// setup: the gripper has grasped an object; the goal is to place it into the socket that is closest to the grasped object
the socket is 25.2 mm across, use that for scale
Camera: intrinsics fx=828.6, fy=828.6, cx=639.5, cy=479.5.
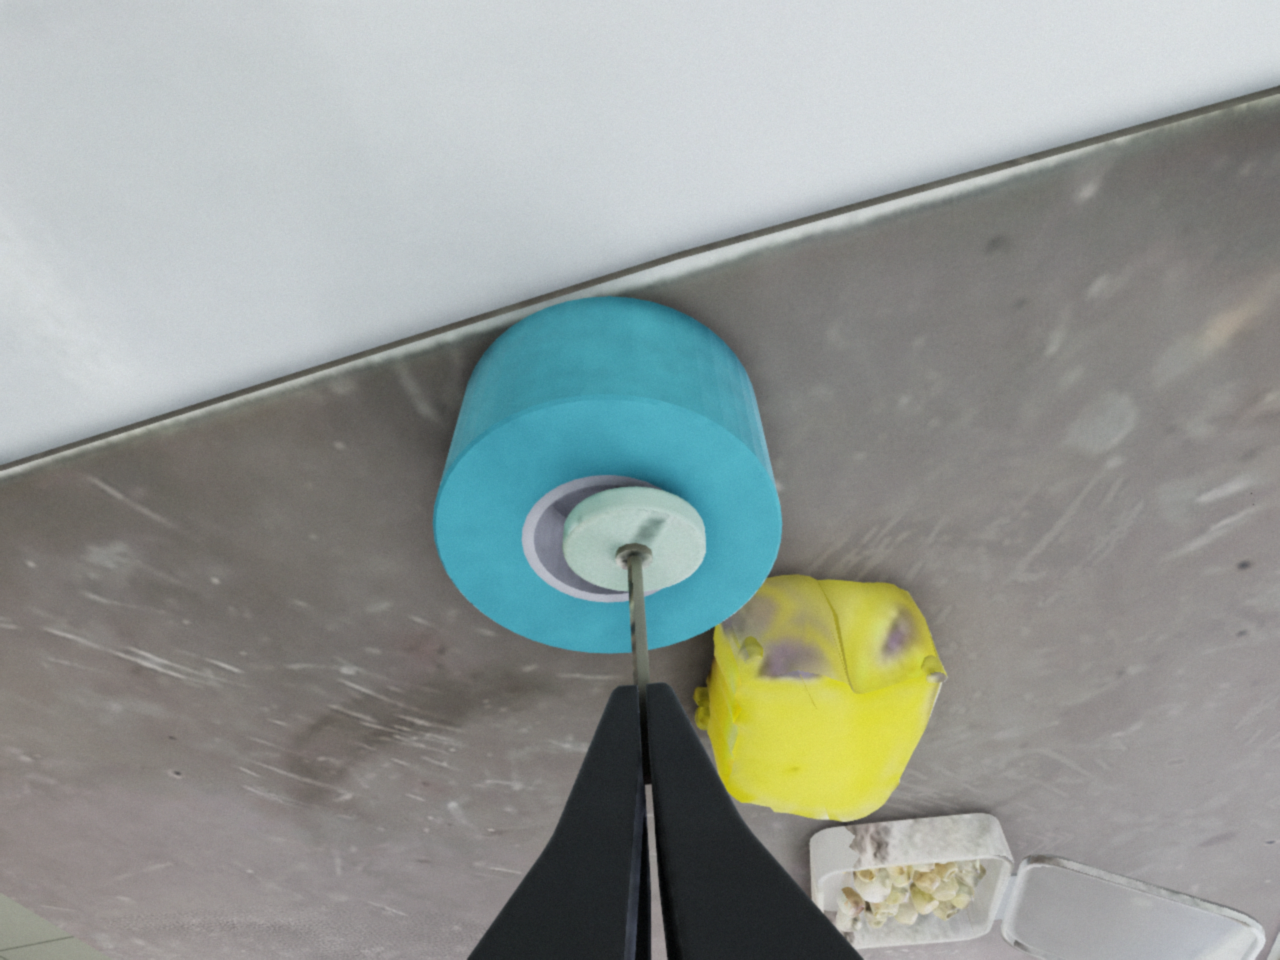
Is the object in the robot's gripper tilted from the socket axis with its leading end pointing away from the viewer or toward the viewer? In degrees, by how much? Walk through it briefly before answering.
If it were straight, the object would be seen about 42° from end-on
It's seen about 53° from end-on
Its tail end leans 53 - 42 = 11° away from the viewer, so its leading end points toward the viewer
Answer: toward, 11°

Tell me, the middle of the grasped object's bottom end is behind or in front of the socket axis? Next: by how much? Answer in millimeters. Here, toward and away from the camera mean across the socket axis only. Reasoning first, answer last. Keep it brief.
Leading end at (634, 530), socket at (608, 542)
Gap along the axis ≈ 2.8 mm
Pushed straight in, it lands at (634, 518)
Its miss has a component of 24.1 px toward the viewer
Scale that way ≈ 4.43 px/mm
Offset = 24.1 / 4.43 = 5.4 mm
Answer: in front, 5.4 mm

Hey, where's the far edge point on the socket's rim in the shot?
(608, 594)

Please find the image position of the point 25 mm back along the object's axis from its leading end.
(633, 669)

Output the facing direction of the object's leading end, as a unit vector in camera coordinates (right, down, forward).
[0.00, -0.76, 0.65]

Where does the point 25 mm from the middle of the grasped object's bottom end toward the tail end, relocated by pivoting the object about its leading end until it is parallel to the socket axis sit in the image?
(636, 650)
